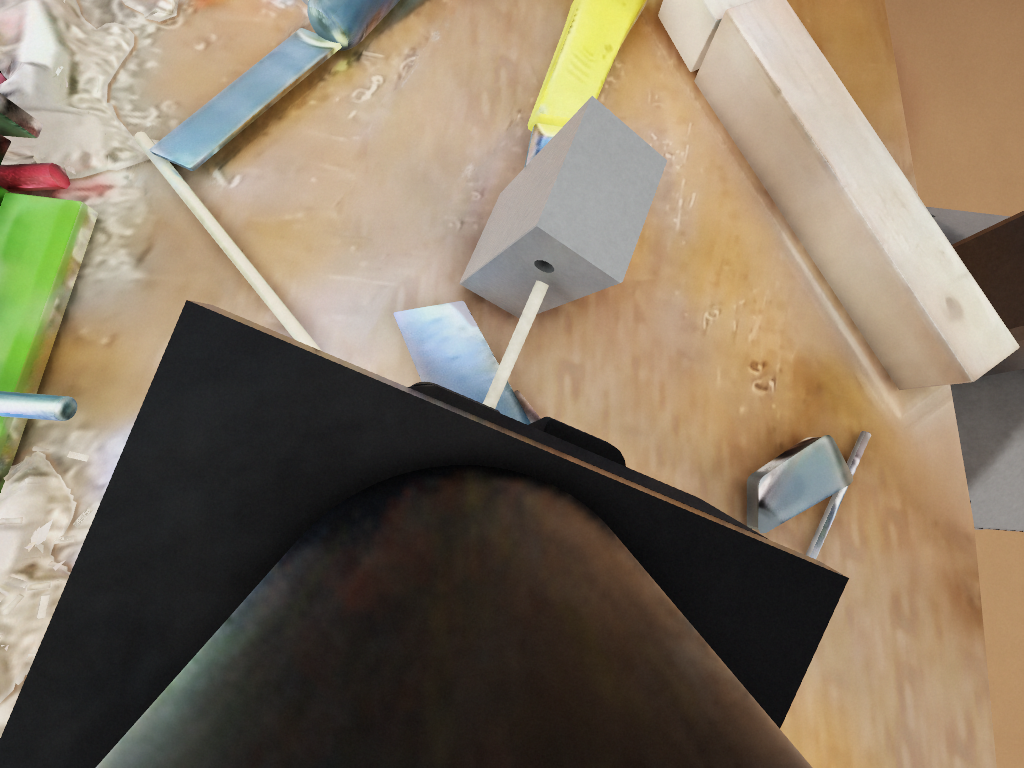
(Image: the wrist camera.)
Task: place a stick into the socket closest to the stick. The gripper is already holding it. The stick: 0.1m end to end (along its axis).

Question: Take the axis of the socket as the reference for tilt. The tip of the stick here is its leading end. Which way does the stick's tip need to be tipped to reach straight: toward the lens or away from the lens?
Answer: Away from the lens, by 17°.

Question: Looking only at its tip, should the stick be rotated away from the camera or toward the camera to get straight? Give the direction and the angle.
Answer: Away from the camera, 17°

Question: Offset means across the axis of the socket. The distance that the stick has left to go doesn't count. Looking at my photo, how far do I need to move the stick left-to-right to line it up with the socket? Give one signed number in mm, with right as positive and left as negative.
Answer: -2 mm

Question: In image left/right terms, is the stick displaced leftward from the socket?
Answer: No

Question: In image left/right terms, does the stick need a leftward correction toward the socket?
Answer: Yes

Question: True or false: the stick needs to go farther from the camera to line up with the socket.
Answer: False

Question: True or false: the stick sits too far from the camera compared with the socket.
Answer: True

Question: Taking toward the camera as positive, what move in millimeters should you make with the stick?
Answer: 7 mm
